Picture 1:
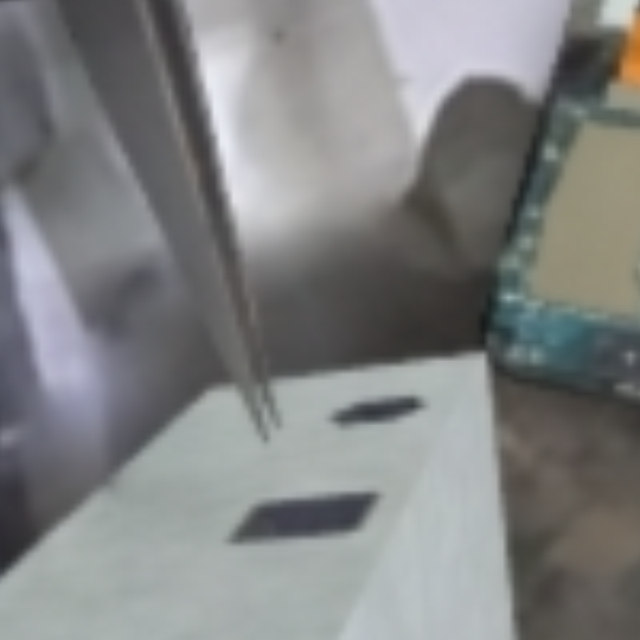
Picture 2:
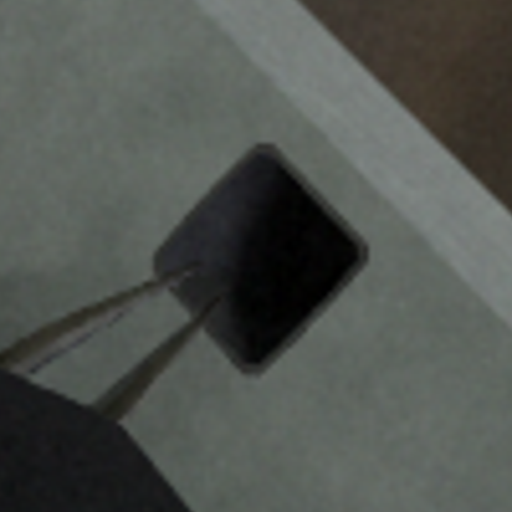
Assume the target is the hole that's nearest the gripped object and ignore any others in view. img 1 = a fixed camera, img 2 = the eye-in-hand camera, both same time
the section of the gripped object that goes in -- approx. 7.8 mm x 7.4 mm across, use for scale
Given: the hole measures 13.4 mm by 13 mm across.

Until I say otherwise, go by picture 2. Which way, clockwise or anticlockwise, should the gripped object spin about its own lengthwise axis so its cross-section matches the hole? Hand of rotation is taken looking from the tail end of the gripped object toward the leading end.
Anticlockwise
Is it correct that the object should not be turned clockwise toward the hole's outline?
Yes
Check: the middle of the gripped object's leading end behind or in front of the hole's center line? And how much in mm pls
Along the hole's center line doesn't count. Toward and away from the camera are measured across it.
In front, 0.6 mm
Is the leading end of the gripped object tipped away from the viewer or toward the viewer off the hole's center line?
Away
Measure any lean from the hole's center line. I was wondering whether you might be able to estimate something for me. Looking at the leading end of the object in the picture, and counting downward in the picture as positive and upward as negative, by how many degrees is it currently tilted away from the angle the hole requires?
-13°
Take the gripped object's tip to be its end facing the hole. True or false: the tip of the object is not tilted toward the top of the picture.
False
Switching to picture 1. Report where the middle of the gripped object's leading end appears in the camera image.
(272,435)
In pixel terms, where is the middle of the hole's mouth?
(305,516)
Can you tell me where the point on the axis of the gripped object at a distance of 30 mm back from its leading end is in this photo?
(177,162)
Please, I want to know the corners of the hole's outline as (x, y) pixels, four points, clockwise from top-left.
(261,503), (377,491), (354,531), (230,542)
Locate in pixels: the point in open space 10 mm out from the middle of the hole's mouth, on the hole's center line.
(291,427)
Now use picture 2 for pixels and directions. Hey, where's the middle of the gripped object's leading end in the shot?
(211,279)
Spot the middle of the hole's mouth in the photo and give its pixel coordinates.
(258,257)
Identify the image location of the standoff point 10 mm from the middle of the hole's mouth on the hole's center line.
(210,248)
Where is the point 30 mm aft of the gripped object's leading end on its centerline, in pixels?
(86,373)
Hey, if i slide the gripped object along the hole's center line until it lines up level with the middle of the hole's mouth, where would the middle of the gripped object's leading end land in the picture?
(259,287)
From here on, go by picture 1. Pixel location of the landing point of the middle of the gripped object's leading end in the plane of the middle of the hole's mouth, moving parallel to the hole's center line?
(287,523)
